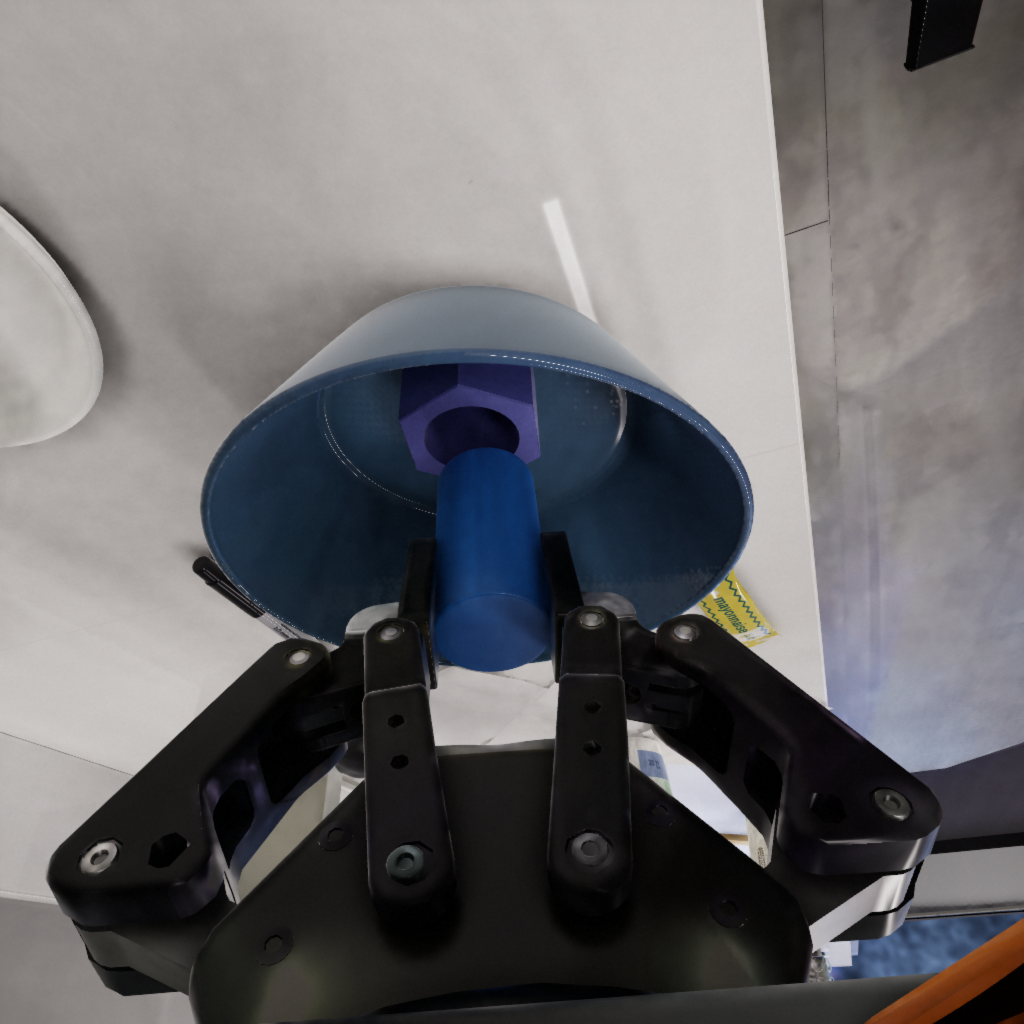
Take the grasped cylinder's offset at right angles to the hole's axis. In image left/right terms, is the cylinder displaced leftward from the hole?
No
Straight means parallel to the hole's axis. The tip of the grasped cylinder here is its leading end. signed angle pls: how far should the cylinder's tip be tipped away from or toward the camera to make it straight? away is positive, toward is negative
-14°
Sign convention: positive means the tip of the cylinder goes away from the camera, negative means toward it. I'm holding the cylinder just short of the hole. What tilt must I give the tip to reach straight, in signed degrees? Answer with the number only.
-14
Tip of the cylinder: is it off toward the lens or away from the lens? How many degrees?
Away from the lens, 14°
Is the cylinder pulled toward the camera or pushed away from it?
pushed
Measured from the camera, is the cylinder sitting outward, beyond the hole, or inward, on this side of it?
Outward
